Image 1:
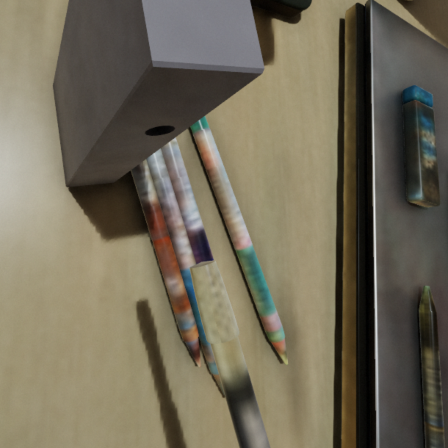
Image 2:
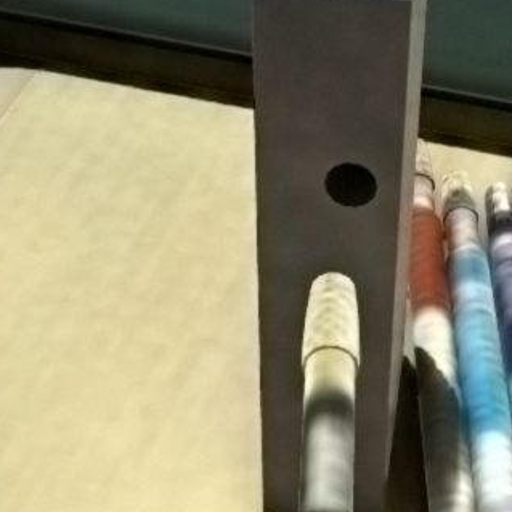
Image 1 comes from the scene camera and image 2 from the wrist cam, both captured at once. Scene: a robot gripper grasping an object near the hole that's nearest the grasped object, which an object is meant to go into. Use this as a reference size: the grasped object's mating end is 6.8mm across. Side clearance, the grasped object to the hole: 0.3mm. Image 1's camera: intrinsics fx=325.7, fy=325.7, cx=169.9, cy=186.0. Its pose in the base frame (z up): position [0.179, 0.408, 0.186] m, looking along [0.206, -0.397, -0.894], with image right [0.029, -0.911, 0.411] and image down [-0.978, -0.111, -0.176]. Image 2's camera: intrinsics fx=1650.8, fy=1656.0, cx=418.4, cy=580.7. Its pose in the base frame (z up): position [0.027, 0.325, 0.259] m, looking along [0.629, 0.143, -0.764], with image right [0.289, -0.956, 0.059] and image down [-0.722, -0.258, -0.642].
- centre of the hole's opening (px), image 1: (160, 130)
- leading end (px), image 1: (201, 261)
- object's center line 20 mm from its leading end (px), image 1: (229, 360)
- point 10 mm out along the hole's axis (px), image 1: (166, 171)
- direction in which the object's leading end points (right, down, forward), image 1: [-0.27, -0.95, 0.13]
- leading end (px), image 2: (333, 288)
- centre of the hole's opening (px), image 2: (350, 185)
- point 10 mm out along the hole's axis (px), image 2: (343, 230)
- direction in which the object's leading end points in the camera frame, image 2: [-0.01, -0.73, 0.69]
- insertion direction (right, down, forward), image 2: [0.08, -0.76, 0.65]
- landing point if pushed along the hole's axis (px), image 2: (359, 140)
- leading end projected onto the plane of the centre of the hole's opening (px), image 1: (176, 119)

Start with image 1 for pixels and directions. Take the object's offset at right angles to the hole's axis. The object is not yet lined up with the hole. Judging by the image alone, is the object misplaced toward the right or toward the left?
Toward the right

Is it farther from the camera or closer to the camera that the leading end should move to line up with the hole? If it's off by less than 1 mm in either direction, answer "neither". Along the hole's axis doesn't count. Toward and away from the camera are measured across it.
farther

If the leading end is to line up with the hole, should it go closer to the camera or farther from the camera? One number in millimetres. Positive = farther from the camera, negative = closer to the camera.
6

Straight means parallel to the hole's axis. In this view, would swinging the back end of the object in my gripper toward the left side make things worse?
No

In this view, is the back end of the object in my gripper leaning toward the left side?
No

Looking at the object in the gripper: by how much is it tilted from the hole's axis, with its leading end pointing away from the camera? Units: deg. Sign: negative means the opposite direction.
1

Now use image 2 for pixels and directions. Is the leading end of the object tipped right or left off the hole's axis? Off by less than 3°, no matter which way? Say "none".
left
